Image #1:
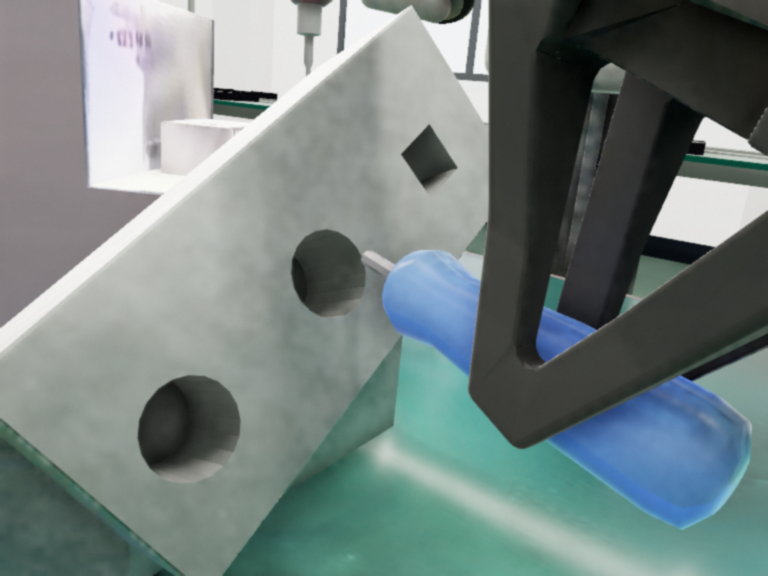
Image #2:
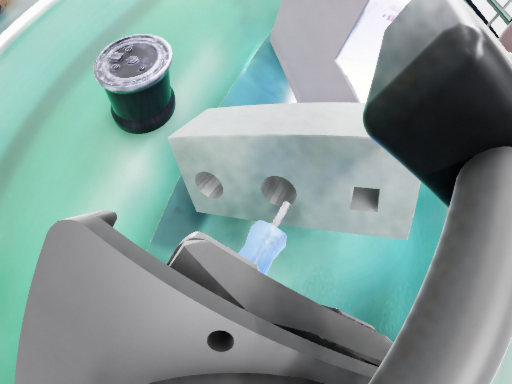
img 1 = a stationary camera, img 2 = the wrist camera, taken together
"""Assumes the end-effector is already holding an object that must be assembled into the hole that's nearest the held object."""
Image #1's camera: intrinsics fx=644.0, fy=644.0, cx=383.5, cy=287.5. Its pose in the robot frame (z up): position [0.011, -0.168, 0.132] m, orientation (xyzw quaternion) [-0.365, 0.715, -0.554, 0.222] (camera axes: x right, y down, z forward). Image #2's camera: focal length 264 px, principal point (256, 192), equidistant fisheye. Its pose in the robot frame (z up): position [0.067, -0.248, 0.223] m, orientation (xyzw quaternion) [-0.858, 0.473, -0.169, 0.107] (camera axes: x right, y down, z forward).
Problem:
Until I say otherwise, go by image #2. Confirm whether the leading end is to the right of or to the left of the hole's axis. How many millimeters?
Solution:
Right, 7.2 mm
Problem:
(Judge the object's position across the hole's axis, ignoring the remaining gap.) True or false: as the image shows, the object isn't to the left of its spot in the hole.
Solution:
True
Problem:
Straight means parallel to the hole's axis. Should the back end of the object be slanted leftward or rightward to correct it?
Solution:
It should be slanted rightward.
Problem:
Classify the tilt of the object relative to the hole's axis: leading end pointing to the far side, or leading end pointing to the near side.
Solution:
Near side
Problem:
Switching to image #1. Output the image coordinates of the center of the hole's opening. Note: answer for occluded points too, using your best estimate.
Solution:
(330, 273)
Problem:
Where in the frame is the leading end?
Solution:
(367, 257)
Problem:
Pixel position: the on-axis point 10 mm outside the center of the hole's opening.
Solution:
(354, 268)
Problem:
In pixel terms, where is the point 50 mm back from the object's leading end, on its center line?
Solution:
(529, 359)
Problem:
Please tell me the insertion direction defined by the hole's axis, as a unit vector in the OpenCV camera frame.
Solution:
[-0.62, 0.10, 0.78]
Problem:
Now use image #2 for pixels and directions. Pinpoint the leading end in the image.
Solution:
(287, 202)
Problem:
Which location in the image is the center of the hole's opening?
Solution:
(278, 191)
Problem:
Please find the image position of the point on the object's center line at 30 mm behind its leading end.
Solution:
(259, 251)
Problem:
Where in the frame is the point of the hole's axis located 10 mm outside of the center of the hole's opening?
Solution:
(272, 202)
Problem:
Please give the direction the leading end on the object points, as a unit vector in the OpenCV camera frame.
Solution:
[0.50, -0.83, 0.25]
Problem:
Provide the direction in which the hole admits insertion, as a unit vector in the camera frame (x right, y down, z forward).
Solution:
[0.39, -0.59, 0.70]
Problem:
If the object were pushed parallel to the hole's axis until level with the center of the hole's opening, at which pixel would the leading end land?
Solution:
(290, 195)
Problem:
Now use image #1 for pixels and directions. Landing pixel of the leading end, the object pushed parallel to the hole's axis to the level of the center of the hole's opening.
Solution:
(351, 261)
